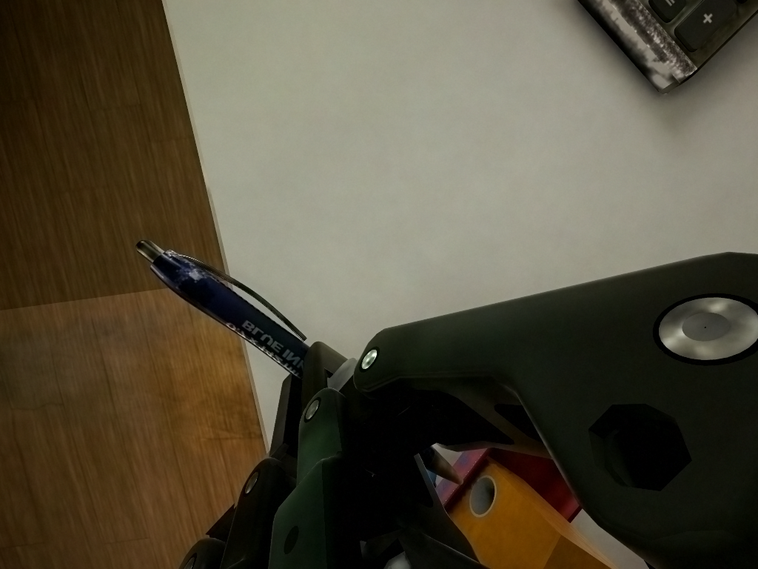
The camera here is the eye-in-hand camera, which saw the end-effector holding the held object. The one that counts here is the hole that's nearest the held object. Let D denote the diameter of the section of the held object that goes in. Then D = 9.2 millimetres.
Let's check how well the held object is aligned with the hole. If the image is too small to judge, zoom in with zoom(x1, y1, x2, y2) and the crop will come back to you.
zoom(400, 420, 530, 550)
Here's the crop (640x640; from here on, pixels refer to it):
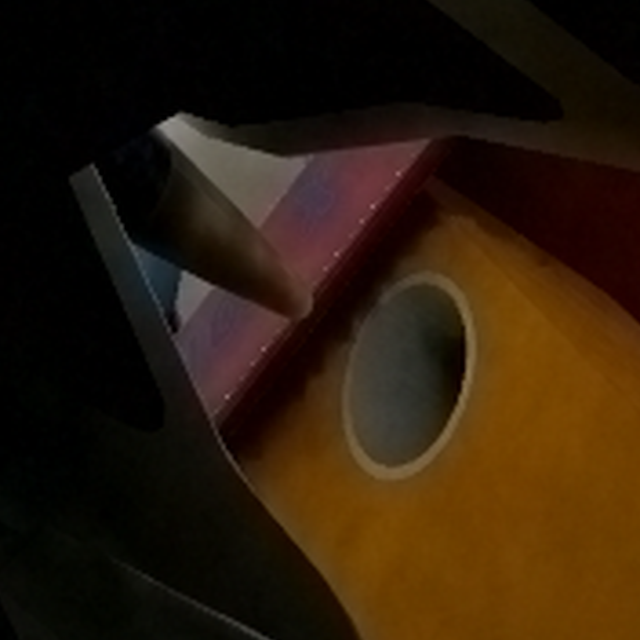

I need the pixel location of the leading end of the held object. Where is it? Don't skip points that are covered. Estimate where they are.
(302,305)

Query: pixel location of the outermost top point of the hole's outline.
(440,287)

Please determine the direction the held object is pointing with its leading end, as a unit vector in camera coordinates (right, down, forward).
[0.75, 0.64, 0.18]

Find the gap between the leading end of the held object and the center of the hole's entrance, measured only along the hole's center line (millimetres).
9.4

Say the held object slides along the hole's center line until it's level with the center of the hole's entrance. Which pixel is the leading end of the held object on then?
(394,367)

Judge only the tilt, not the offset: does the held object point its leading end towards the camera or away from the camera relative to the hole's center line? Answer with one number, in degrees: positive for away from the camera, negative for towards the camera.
8

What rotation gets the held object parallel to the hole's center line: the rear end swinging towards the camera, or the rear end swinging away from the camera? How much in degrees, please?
8° away

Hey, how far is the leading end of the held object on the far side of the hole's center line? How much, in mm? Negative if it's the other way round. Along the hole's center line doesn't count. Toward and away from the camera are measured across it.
1.6

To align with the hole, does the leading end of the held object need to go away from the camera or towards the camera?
towards
